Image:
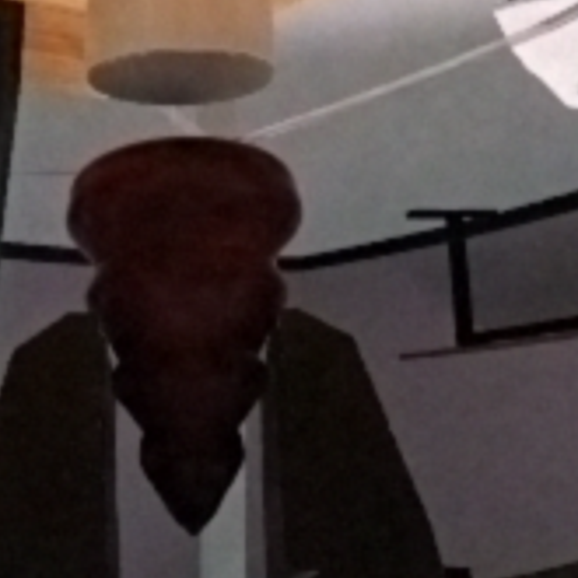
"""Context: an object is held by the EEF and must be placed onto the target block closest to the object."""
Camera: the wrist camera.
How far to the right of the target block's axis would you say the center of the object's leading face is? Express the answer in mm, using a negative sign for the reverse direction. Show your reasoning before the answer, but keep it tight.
Leading end at (182, 173), target block at (181, 82)
Gap along the axis ≈ 13.5 mm
Pushed straight on, it lands at (180, 86)
Its miss has a component of 0.7 px to the left
Scale that way ≈ 6.7 px/mm
Offset = 0.7 / 6.7 = 0.1 mm
Final answer: -0.1

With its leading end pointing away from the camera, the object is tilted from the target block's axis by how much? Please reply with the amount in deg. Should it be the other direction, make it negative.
13

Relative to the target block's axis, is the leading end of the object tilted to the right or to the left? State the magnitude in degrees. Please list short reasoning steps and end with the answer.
Leading end at (182, 173)
50 mm back along its center line: (193, 516)
If it were straight, that would be at (188, 511)
The difference has a component of 5.0 px to the right
At about 7.76 px/mm, that's 5.0 / 7.76 = 0.6 mm
Its tail end leans asin(0.6 / 50) = 1° that way, so its leading end points to the left
Final answer: left, 1°

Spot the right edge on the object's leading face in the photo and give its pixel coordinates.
(285, 167)

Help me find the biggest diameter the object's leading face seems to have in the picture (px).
207 px

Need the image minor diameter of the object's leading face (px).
82 px

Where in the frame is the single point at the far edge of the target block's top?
(181, 107)

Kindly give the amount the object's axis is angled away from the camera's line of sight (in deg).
66°

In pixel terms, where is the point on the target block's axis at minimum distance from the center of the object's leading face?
(183, 170)
